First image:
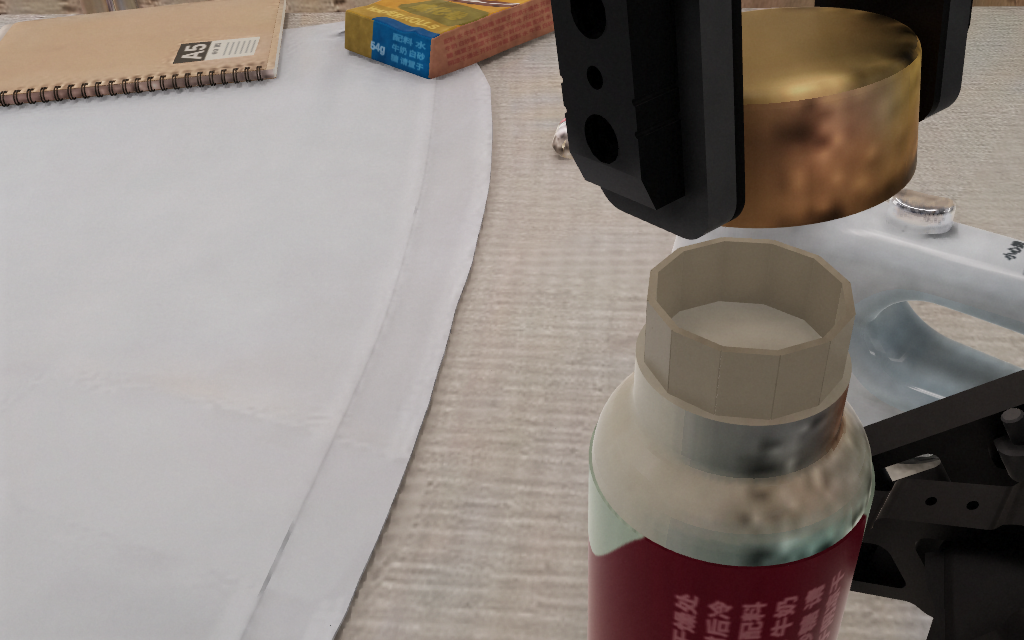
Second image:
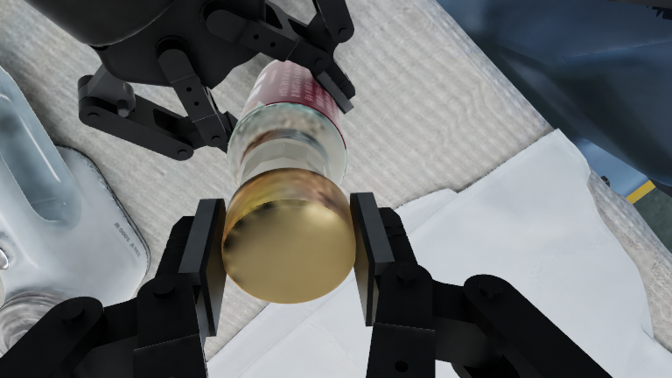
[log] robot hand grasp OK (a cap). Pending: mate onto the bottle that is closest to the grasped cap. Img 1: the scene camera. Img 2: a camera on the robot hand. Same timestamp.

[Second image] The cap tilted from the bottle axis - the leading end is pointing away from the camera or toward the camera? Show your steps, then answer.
If it were straight, the cap would be seen about 28° from end-on
It's seen about 36° from end-on
Its rear end leans 36 - 28 = 8° away from the camera, so its leading end points toward the camera
=> toward
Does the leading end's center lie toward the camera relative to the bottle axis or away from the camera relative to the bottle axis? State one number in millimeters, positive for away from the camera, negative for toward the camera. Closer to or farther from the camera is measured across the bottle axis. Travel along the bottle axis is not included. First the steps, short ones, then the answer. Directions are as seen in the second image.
The second image: leading end at [289, 220], bottle at [283, 197]
The first image: leading end at [770, 167], bottle at [750, 291]
Let g be the gap along the axis, d the offset away from the second image's camera, and s the offset to the right in the second image
s ≈ 2.6 mm
In the second image it looks 7.6 mm out along the axis: 0.43 g + 0.9 d - 0.01 s = 7.6
In the first image it looks 18.7 mm out along the axis: 0.82 g + 0.41 d - 0.4 s = 18.7
Solving: g = 26.1 mm, d = -4.0 mm
=> -4.0
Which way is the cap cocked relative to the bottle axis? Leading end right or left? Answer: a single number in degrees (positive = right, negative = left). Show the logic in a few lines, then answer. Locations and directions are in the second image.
Leading end at [289, 220]
10 mm back along its center line: [289, 239]
If it were straight, that would be at [288, 236]
The difference has a component of 1.2 px right
At about 3.24 px/mm, that's 1.2 / 3.24 = 0.4 mm
Its rear end leans asin(0.4 / 10) = 2° that way, so its leading end points left
=> -2
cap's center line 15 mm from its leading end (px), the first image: [768, 70]
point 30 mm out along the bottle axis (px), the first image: [768, 129]
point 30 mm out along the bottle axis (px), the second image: [280, 236]
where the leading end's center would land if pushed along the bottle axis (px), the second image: [291, 188]
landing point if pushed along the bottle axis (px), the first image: [753, 307]
